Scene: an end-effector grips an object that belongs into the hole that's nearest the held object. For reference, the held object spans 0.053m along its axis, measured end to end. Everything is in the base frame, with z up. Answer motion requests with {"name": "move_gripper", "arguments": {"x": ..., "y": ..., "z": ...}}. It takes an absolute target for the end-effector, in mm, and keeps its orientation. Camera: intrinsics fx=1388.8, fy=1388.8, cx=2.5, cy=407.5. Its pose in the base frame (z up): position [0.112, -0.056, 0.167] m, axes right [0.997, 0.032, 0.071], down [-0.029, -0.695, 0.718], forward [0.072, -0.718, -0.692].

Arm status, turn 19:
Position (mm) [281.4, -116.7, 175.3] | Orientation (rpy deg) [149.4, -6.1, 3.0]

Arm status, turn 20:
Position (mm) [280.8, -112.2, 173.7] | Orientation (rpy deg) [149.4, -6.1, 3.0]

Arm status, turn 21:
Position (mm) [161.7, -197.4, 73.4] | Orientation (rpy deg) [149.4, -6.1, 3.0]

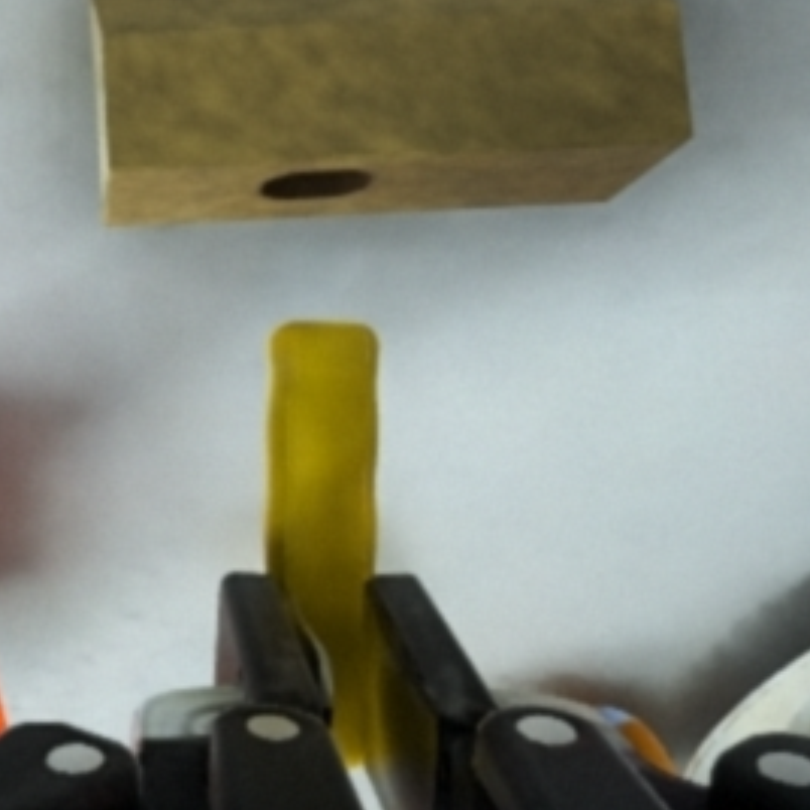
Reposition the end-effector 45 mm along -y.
{"name": "move_gripper", "arguments": {"x": 161.7, "y": -242.4, "z": 73.4}}

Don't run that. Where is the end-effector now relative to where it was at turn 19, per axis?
[-119.7, -80.7, -101.9]
